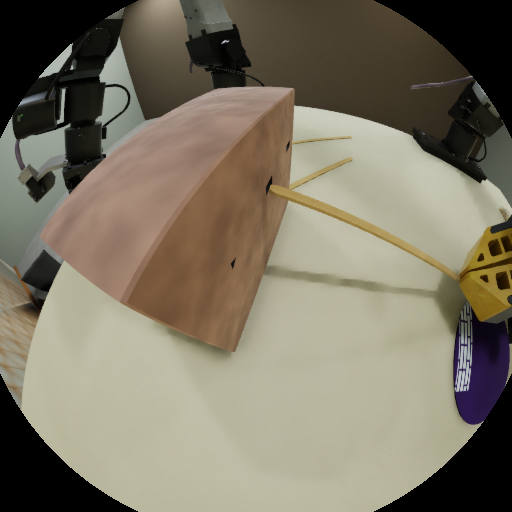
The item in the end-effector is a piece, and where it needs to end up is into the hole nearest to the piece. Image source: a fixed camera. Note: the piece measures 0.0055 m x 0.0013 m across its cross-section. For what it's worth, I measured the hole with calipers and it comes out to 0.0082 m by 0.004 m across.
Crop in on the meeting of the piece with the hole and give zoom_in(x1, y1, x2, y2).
zoom_in(230, 110, 360, 240)
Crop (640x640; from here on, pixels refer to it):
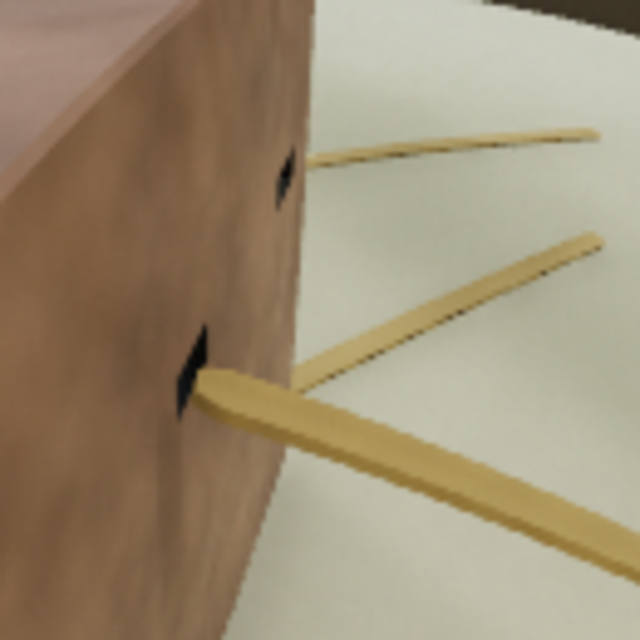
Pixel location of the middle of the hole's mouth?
(193, 369)
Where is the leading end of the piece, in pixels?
(194, 385)
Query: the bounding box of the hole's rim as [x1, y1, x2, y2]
[178, 322, 206, 417]
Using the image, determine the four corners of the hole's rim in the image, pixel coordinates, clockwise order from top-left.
(206, 322), (206, 359), (179, 417), (178, 379)
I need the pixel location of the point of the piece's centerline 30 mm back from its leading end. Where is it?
(550, 519)
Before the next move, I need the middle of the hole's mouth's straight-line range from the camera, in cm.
8.1 cm
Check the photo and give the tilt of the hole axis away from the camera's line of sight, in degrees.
77°
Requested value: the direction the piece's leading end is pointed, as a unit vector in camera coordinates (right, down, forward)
[-0.95, -0.29, -0.07]
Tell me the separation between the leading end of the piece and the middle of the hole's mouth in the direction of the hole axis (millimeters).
2.3 mm
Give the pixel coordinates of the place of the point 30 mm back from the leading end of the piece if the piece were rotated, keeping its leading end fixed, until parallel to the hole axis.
(595, 477)
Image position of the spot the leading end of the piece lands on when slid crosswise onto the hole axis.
(220, 373)
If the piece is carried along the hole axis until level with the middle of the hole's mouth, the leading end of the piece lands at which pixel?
(164, 380)
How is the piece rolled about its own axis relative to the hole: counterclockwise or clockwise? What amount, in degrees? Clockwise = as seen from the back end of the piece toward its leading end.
Unclear from this view: probably between 30° clockwise and 2° counterclockwise. I'd look again from closer, or from another side.
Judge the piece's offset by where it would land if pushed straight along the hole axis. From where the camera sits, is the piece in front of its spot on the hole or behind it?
in front
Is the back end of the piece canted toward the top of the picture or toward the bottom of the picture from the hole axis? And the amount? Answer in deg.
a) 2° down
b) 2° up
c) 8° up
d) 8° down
d
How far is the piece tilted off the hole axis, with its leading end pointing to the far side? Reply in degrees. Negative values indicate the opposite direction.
-15
